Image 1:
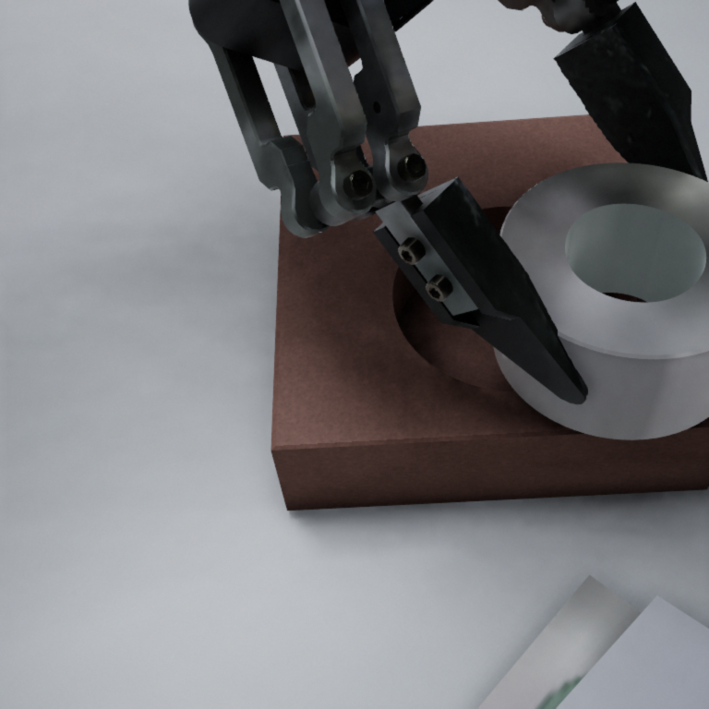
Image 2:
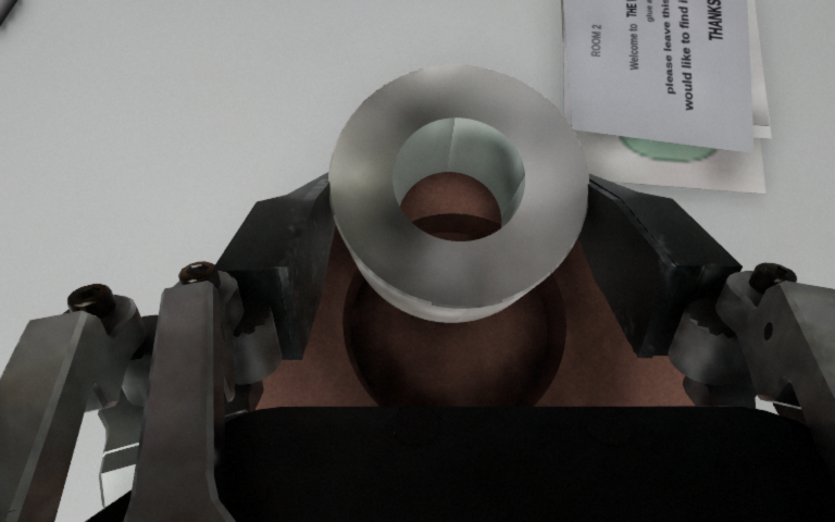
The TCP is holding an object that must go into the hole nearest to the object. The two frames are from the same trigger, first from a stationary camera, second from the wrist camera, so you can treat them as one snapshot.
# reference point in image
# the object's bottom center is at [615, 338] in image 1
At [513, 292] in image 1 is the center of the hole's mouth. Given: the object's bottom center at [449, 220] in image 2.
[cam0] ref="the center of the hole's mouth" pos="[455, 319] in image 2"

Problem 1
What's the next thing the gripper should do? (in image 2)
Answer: Shift the object 1 mm to the right and 30 mm toward the bottom of the picture. Then push it straight in.
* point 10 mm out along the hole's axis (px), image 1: [515, 267]
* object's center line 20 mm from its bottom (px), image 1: [626, 286]
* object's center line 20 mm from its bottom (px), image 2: [454, 196]
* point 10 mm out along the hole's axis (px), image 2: [458, 314]
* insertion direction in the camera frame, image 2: [-0.02, 0.24, 0.97]
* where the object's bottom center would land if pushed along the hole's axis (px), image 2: [449, 221]
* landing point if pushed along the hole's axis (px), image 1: [614, 340]
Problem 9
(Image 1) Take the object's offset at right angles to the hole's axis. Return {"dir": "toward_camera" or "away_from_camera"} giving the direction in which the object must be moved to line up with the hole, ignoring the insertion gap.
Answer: {"dir": "away_from_camera"}
